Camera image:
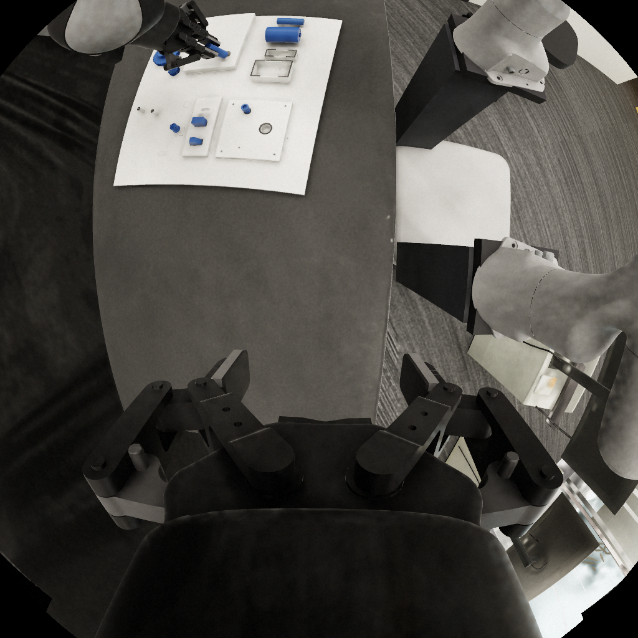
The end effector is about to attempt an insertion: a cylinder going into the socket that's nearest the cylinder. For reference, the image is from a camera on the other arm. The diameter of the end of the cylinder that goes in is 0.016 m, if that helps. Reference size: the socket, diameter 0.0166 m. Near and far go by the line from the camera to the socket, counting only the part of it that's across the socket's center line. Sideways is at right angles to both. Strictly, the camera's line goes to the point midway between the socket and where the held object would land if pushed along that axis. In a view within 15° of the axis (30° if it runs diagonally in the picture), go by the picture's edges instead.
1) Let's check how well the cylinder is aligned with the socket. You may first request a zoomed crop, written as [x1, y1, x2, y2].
[180, 10, 280, 110]
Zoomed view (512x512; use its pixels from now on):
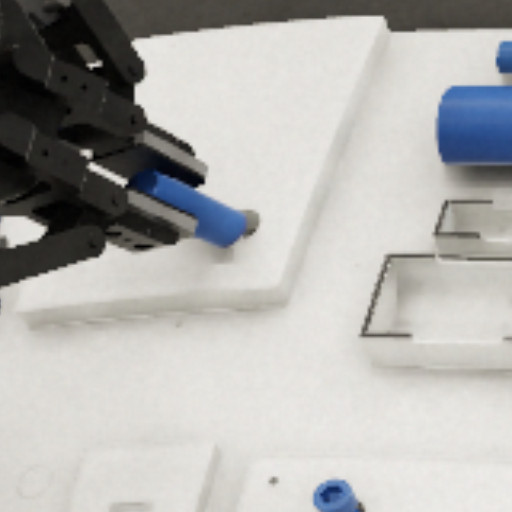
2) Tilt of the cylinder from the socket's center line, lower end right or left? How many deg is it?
Right, 21 deg
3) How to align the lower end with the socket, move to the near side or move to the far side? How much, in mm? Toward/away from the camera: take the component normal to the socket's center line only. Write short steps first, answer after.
Lower end at x=229, y=229, socket at x=237, y=225
Gap along the axis ≈ 5.9 mm
Pushed straight in, it lands at x=234, y=238
Its miss has a component of 9.6 px to the near side
Scale that way ≈ 1.76 px/mm
Offset = 9.6 / 1.76 = 5.5 mm
=> Far side, 5.5 mm
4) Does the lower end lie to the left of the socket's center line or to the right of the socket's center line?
Left
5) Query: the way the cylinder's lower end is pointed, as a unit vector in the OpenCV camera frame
[0.32, -0.45, 0.84]
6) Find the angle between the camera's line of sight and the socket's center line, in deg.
44 deg
